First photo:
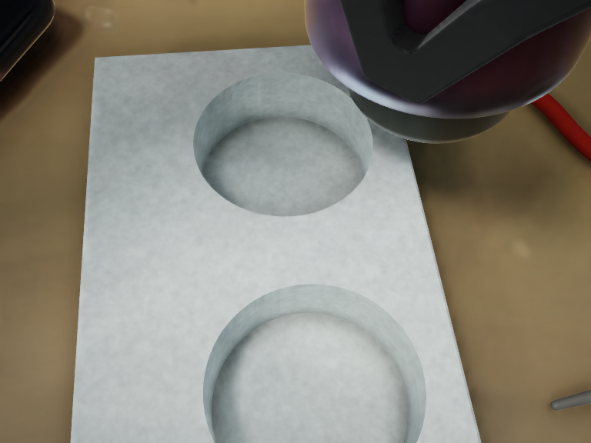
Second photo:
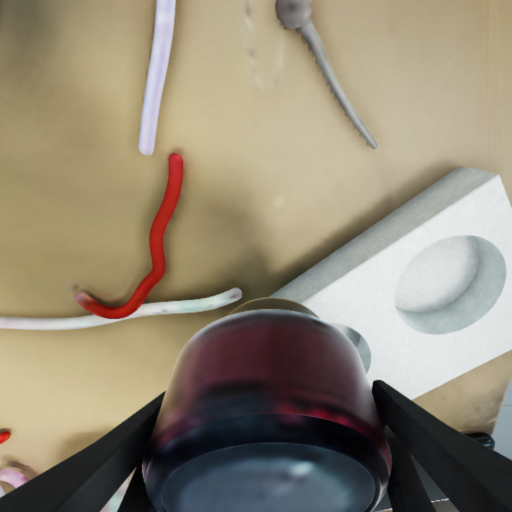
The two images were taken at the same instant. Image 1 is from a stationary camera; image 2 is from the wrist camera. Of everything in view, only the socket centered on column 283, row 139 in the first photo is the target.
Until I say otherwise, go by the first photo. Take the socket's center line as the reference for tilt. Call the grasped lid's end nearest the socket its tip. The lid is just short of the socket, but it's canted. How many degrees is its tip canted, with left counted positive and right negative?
-4°
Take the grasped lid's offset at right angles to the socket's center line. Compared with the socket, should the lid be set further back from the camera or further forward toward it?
Further forward
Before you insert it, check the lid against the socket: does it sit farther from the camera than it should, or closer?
Farther
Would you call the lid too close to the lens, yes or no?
No
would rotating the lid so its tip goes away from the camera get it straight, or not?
yes
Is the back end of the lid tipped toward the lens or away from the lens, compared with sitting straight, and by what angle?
Away from the lens, 2°
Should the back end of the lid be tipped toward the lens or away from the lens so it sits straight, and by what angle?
Toward the lens, 2°
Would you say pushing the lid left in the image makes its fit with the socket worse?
No
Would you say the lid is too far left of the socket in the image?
No
